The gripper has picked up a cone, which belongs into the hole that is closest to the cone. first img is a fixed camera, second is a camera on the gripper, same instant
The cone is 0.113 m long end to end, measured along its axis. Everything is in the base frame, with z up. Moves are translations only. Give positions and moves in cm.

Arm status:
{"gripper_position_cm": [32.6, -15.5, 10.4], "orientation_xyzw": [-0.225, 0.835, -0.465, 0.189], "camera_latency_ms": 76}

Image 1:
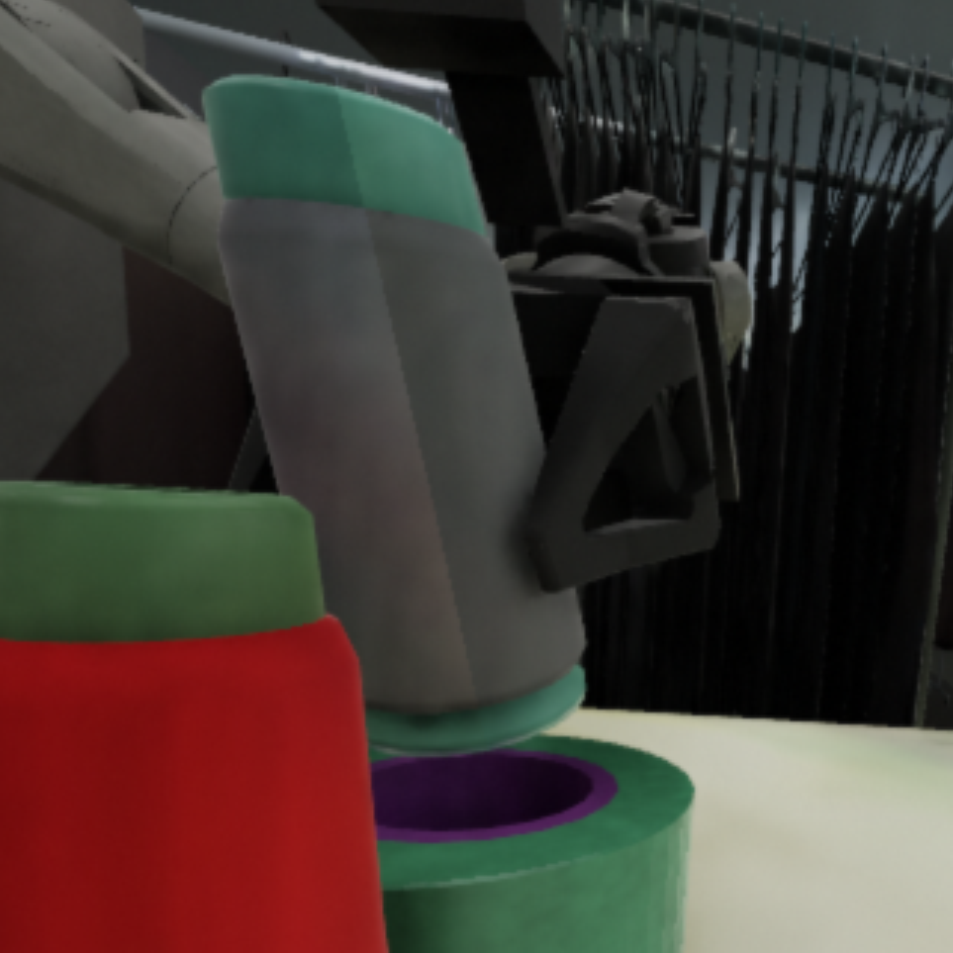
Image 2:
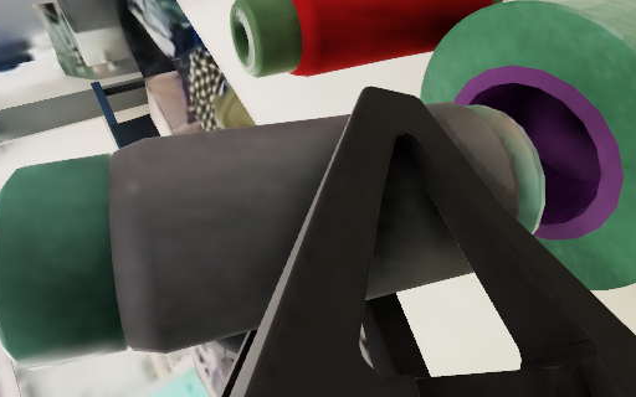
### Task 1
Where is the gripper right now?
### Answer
[32.6, -15.5, 10.4]
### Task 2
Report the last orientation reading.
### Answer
[-0.225, 0.835, -0.465, 0.189]
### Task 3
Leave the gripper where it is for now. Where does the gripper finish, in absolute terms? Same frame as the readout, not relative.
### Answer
[32.6, -15.5, 10.4]
